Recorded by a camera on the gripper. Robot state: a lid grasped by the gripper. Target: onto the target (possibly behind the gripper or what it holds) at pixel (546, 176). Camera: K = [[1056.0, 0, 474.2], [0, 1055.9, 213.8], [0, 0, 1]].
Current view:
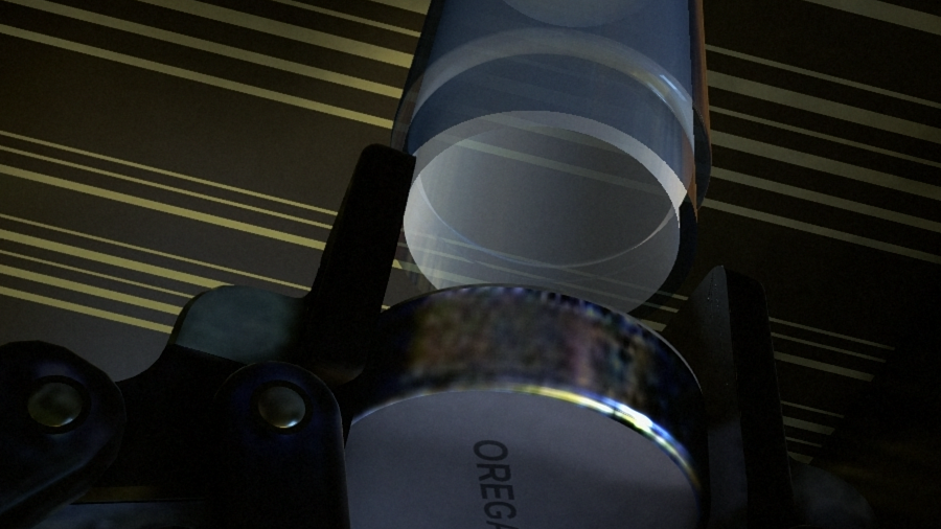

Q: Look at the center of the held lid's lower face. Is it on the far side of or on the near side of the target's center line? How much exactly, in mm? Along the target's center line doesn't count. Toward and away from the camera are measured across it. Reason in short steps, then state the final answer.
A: Leading end at (517, 409), target at (546, 176)
Gap along the axis ≈ 30.4 mm
Pushed straight on, it lands at (538, 238)
Its miss has a component of 62.6 px to the far side
Scale that way ≈ 5.44 px/mm
Offset = 62.6 / 5.44 = 11.5 mm
Answer: 11.5 mm to the far side

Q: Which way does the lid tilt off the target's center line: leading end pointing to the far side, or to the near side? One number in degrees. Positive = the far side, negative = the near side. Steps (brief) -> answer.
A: If it were straight, the lid would be seen about 52° from end-on
It's seen about 53° from end-on
Its tail end leans 53 - 52 = 1° to the far side, so its leading end points to the near side
Answer: -1

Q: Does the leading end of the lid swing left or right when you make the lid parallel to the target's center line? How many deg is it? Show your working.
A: Leading end at (517, 409)
10 mm back along its center line: (509, 481)
If it were straight, that would be at (508, 480)
The difference has a component of 0.6 px right
At about 8.84 px/mm, that's 0.6 / 8.84 = 0.1 mm
Its tail end leans asin(0.1 / 10) = 1° that way, so its leading end points left
Answer: 1 degree right

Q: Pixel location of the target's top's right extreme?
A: (705, 195)

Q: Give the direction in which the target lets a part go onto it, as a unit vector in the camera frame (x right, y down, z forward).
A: [0.13, -0.66, 0.74]

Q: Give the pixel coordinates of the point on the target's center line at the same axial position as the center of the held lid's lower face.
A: (525, 347)
